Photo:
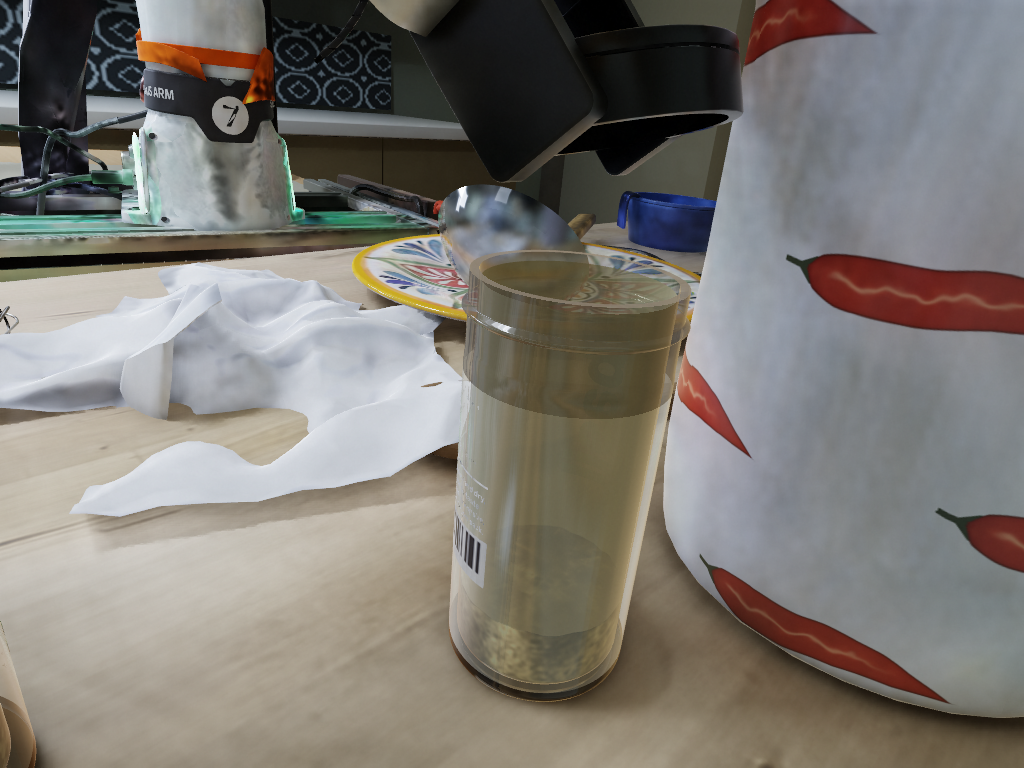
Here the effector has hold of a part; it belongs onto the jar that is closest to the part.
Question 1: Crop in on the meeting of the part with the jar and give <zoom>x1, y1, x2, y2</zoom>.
<zoom>370, 0, 850, 480</zoom>
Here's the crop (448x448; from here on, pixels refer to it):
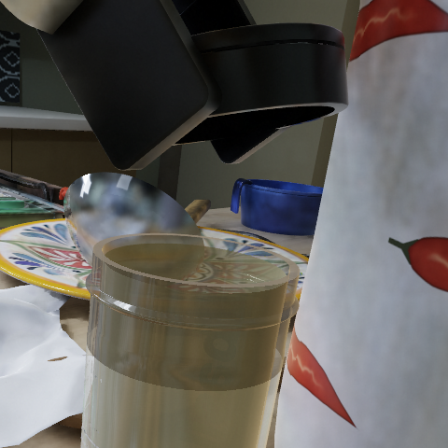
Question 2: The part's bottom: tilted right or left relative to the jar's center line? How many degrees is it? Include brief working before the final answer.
Bottom at [220, 128]
10 mm back along its center line: [216, 77]
If it were straight, that would be at [227, 76]
The difference has a component of 11.3 px left
At about 4.91 px/mm, that's 11.3 / 4.91 = 2.3 mm
Its top leans asin(2.3 / 10) = 13° that way, so its bottom points right
Answer: right, 13°
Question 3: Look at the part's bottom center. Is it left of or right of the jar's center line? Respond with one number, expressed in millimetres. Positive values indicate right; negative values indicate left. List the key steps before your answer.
Bottom at [220, 128], jar at [195, 256]
Gap along the axis ≈ 26.5 mm
Pushed straight on, it lands at [204, 253]
Its miss has a component of 8.1 px right
Scale that way ≈ 4.46 px/mm
Offset = 8.1 / 4.46 = 1.8 mm
Answer: +1.8
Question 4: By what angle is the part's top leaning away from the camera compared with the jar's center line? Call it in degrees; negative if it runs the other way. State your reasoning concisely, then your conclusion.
If it were straight, the part would be seen about 88° from end-on
It's seen about 95° from end-on
Its top leans 95 - 88 = 7° away from the camera, so its bottom points toward the camera
Answer: +7
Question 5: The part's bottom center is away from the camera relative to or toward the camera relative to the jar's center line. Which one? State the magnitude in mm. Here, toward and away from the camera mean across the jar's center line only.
away, 3.9 mm
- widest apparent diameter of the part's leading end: 250 px
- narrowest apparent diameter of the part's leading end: 25 px
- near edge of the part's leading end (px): [219, 113]
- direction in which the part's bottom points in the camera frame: [0.13, 0.96, 0.25]
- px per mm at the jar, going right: 4.5
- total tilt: 15°
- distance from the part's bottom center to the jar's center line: 4.3 mm
